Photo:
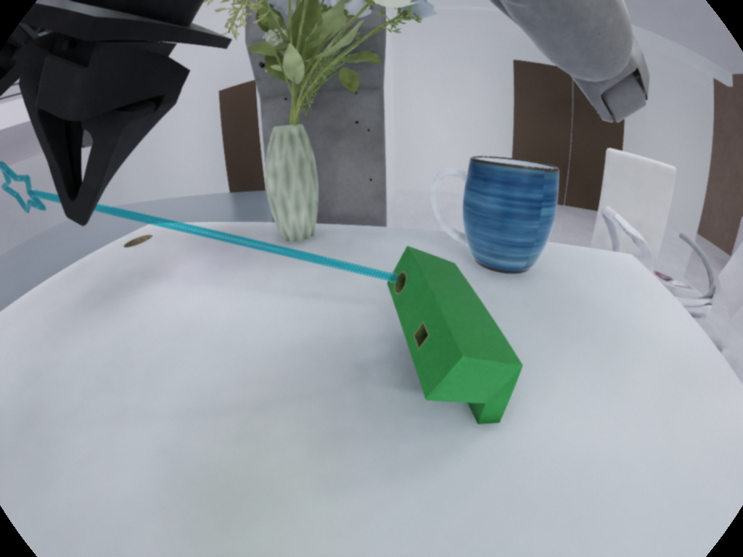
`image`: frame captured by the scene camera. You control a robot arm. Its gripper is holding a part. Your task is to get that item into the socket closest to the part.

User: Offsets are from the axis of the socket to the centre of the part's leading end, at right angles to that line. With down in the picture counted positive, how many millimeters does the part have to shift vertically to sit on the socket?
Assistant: 1.4 mm
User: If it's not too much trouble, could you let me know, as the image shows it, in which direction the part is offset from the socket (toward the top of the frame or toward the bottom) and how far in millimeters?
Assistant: Toward the top of the frame, 1.4 mm
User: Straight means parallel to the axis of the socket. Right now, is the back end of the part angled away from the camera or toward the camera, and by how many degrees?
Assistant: Away from the camera, 2 degrees
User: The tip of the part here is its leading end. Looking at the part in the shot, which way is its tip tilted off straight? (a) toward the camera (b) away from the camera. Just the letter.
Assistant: a
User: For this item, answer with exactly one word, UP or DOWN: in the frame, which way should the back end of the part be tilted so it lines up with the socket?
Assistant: UP
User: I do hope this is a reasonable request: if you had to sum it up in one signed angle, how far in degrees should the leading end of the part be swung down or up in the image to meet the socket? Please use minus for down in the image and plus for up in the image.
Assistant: -3°
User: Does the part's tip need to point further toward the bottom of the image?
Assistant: Yes
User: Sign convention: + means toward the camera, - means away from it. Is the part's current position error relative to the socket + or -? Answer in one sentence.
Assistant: The error is -.
